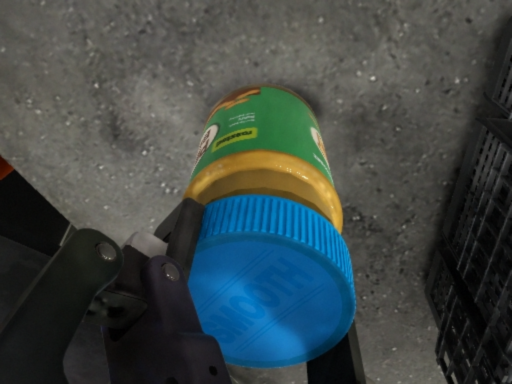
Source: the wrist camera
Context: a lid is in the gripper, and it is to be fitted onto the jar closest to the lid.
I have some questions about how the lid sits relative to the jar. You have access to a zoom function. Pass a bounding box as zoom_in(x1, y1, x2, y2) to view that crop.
zoom_in(140, 104, 420, 384)
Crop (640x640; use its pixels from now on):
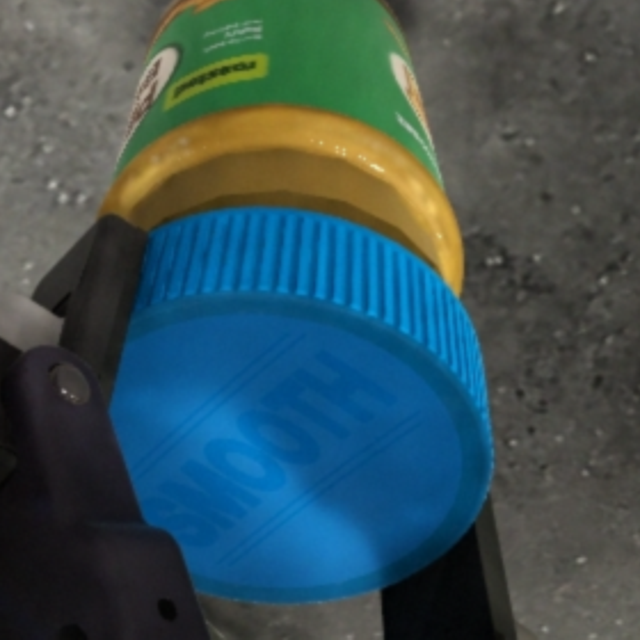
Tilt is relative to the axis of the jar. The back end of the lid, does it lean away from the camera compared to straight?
Yes
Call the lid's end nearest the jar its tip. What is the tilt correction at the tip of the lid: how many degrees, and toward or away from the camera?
4° away from the camera
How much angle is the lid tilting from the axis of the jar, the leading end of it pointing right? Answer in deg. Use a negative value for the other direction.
4
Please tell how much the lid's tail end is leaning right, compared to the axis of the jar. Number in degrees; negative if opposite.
-4
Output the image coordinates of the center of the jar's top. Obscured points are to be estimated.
(274, 350)
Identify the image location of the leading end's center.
(272, 375)
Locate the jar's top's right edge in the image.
(461, 353)
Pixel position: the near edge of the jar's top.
(277, 188)
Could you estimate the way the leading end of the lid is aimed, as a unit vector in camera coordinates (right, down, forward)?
[0.08, -0.56, 0.82]
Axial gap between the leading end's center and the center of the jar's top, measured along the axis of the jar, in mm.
7.2 mm
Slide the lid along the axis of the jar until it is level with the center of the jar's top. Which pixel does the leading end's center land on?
(272, 349)
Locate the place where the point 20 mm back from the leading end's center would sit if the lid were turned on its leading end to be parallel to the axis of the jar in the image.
(270, 458)
